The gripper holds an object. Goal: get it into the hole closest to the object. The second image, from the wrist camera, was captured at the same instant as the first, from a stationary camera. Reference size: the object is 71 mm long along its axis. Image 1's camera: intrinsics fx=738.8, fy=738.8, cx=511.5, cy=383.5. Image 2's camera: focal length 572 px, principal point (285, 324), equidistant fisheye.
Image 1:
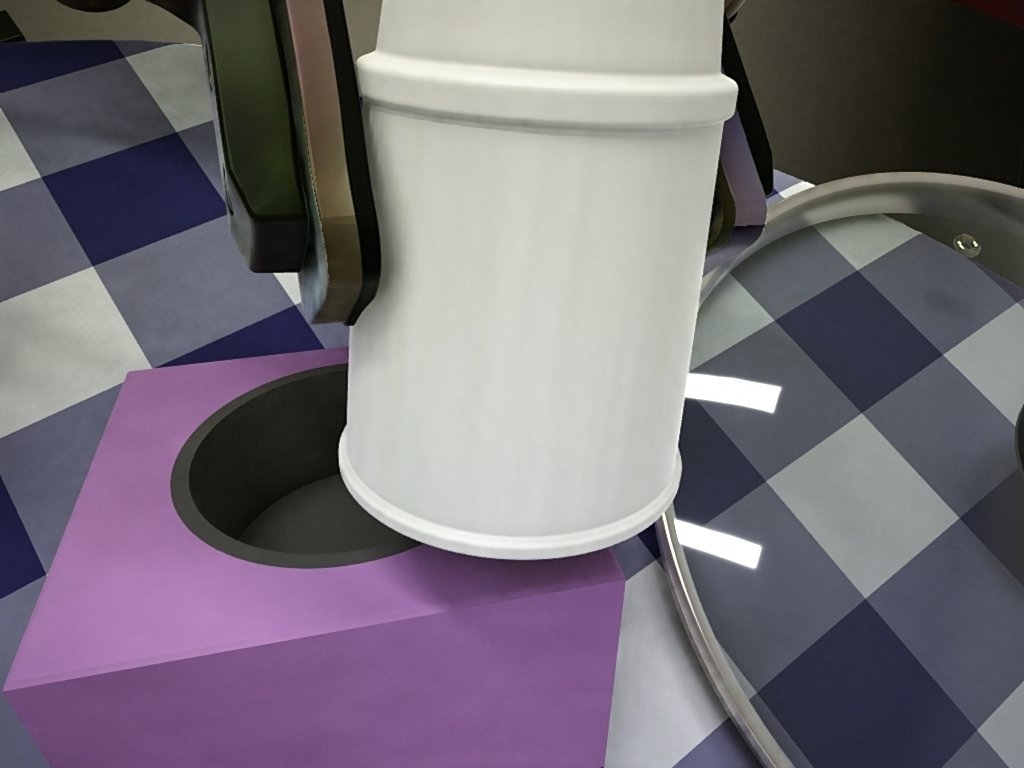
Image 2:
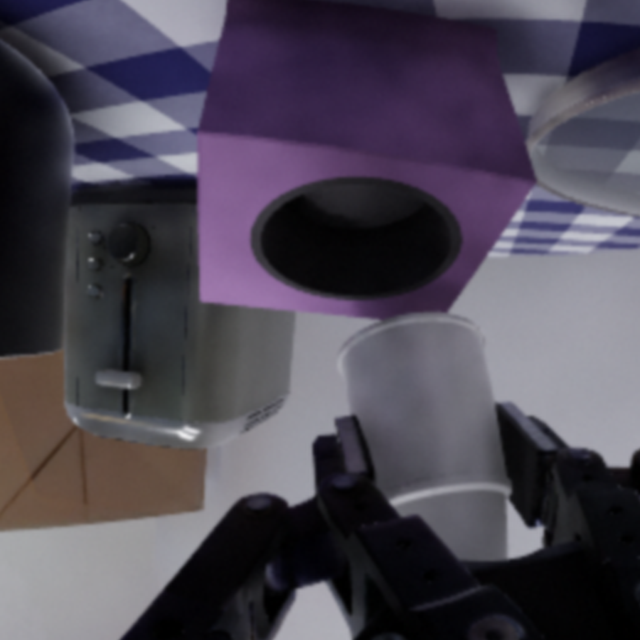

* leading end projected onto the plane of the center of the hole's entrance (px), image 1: (511, 537)
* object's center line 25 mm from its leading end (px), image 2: (425, 427)
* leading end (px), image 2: (411, 352)
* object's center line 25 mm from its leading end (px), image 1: (523, 280)
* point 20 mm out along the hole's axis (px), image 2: (357, 310)
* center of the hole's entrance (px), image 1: (346, 446)
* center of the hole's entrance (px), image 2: (356, 247)
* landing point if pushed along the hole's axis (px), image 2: (408, 306)
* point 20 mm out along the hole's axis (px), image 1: (330, 347)
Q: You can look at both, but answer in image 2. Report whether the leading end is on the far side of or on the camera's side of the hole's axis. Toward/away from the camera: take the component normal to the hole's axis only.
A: far side
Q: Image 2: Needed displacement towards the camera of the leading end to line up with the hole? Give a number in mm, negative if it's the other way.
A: 33.3
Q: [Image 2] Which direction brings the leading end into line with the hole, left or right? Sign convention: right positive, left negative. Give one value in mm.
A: -14.5
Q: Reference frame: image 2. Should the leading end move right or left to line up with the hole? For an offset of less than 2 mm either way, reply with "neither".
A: left
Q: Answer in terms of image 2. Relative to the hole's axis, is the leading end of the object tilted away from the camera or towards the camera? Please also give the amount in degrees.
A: 3.7° away
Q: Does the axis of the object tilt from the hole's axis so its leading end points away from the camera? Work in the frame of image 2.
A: yes
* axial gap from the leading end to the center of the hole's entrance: 16.2 mm
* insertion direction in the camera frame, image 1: [0.01, 0.83, 0.56]
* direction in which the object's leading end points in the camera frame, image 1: [-0.06, 0.89, 0.46]
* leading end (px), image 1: (511, 452)
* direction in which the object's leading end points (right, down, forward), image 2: [-0.05, -0.83, 0.55]
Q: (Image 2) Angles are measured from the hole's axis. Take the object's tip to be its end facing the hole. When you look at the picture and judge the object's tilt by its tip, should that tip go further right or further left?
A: The tip should go further right.
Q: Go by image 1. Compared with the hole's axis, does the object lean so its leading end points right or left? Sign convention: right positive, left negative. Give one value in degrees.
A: -5.0
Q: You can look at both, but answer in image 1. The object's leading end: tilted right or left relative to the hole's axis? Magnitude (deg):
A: 5.0° left
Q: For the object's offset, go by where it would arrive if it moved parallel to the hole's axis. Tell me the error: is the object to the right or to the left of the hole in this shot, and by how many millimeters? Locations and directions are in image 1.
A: To the right, 24.9 millimeters
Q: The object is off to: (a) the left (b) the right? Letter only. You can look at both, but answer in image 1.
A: b
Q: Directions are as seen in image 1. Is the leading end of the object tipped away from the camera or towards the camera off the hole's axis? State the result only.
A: towards
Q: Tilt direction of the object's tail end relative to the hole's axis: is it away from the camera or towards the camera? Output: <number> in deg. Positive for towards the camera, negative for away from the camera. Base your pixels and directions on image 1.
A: -5.7
